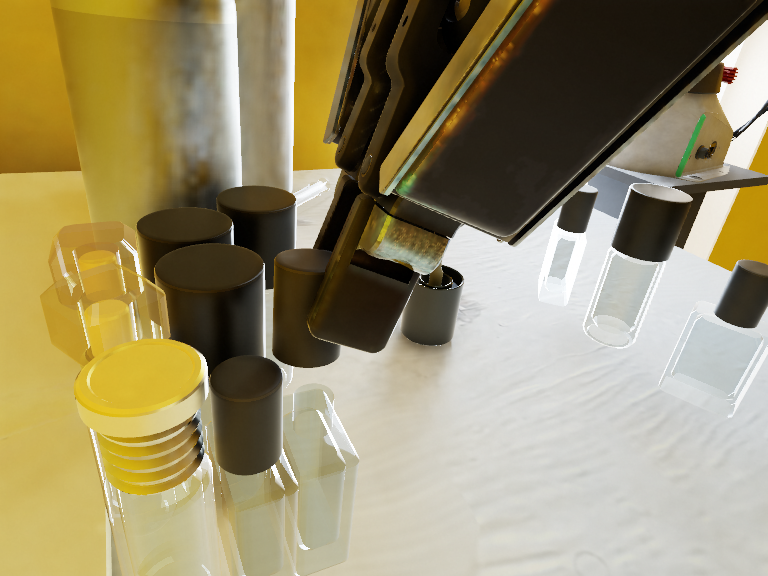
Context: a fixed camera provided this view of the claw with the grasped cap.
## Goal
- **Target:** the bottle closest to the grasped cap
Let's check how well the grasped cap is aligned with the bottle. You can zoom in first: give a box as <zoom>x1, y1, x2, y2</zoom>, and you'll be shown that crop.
<zoom>190, 240, 410, 460</zoom>
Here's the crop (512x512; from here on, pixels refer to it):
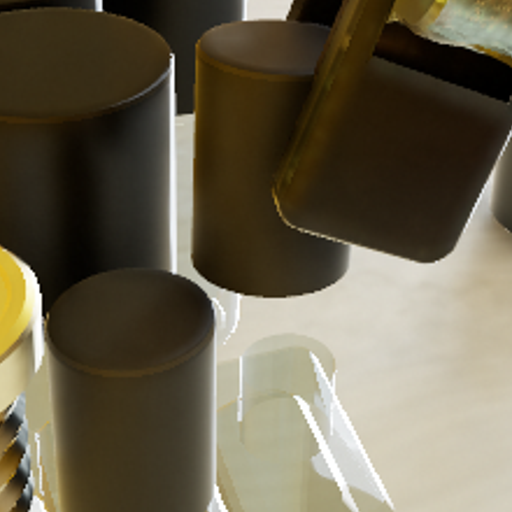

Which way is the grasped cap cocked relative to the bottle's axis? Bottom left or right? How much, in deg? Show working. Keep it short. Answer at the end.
Bottom at (271,256)
20 mm back along its center line: (279,105)
If it were straight, that would be at (276,113)
The difference has a component of 2.7 px right
At about 8.8 px/mm, that's 2.7 / 8.8 = 0.3 mm
Its rear end leans asin(0.3 / 20) = 1° that way, so its bottom points left
Answer: Left, 1°

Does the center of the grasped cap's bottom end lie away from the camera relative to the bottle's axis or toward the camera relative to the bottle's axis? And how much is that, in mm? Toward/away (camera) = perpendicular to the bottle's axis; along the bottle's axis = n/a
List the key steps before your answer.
Bottom at (271,256), bottle at (288,364)
Gap along the axis ≈ 18.5 mm
Pushed straight on, it lands at (267,372)
Its miss has a component of 8.2 px toward the camera
Scale that way ≈ 5.2 px/mm
Offset = 8.2 / 5.2 = 1.6 mm
Answer: Toward, 1.6 mm

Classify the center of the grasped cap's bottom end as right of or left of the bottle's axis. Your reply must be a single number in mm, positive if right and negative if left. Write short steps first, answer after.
Bottom at (271,256), bottle at (288,364)
Gap along the axis ≈ 18.5 mm
Pushed straight on, it lands at (267,372)
Its miss has a component of 20.1 px left
Scale that way ≈ 7.76 px/mm
Offset = 20.1 / 7.76 = 2.6 mm
Answer: -2.6
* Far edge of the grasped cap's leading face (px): (273,219)
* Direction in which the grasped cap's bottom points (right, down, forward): [-0.10, 0.92, 0.38]
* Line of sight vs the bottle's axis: 49°
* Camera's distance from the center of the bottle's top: 16.2 cm
